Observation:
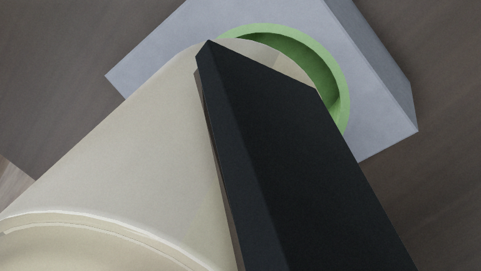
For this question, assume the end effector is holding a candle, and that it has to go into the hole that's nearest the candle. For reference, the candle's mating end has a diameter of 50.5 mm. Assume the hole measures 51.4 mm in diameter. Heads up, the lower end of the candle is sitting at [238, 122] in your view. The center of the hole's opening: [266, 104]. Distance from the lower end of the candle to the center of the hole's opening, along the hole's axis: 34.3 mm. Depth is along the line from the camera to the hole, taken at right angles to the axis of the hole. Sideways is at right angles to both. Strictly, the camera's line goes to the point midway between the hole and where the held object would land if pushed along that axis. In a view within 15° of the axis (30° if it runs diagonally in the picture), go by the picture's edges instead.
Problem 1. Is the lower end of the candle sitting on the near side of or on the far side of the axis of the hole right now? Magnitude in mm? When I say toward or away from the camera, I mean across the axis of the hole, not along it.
near side, 8.4 mm
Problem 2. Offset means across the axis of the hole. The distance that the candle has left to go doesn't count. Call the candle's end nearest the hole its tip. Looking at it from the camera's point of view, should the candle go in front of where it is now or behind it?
behind
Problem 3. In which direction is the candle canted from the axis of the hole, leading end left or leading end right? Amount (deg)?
left, 1°
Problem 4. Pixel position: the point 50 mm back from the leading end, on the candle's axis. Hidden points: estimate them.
[172, 244]
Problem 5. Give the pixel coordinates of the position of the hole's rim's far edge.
[237, 156]
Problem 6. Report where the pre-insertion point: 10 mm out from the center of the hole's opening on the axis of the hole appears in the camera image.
[260, 116]
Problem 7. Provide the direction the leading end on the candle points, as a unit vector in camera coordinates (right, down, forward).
[0.24, -0.48, 0.84]
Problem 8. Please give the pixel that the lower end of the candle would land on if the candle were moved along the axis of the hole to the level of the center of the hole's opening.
[264, 78]
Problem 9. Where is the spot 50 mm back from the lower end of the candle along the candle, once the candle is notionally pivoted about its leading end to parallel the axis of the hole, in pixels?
[169, 241]
